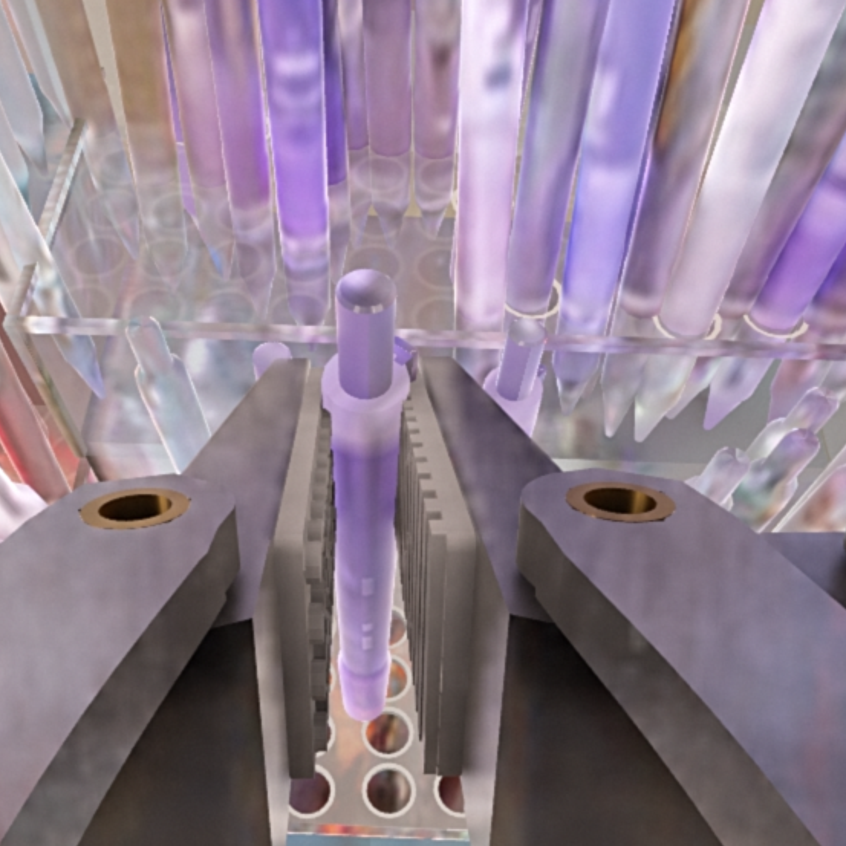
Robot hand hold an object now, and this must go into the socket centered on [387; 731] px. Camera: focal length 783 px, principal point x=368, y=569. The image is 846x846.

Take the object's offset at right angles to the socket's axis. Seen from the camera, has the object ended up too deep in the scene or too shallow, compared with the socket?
Too deep
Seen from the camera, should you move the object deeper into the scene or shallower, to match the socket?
Shallower
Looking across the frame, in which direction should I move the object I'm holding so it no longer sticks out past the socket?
To the right.
